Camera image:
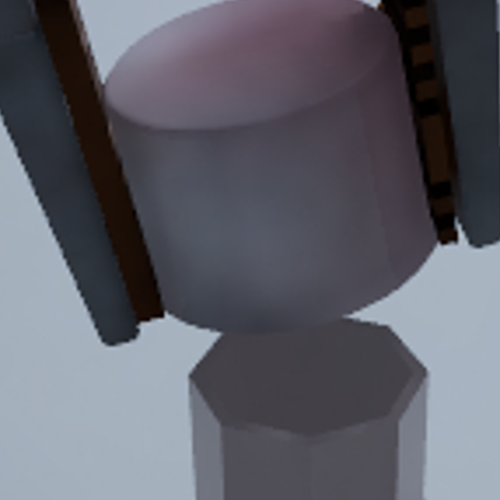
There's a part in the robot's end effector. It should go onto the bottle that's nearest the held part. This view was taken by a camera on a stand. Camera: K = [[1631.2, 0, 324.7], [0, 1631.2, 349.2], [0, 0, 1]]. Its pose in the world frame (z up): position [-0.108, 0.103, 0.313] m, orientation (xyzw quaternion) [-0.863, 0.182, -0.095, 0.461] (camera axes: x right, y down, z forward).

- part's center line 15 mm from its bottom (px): (262, 119)

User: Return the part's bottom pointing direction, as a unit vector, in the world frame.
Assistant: [0.18, -0.04, -0.98]
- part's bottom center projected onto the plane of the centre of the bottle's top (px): (293, 311)
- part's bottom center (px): (291, 244)
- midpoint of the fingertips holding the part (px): (291, 244)

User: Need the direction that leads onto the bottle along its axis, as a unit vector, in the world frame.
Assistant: [0.00, 0.00, -1.00]
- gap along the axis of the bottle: 8.4 mm
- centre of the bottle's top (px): (309, 373)

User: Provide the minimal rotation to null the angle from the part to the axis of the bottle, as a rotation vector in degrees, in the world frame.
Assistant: [2, 11, 0]
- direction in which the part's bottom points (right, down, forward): [0.19, 0.79, 0.58]

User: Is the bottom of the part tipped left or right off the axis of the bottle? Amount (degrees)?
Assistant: 10.5° right

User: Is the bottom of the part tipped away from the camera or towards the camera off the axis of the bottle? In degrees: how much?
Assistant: 2.0° away

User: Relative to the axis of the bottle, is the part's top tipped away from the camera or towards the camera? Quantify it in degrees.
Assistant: 2.0° towards

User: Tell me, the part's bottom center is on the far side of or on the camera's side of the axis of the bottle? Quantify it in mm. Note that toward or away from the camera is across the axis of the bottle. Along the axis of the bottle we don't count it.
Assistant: 11.9 mm to the far side

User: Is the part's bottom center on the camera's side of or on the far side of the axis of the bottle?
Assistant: far side
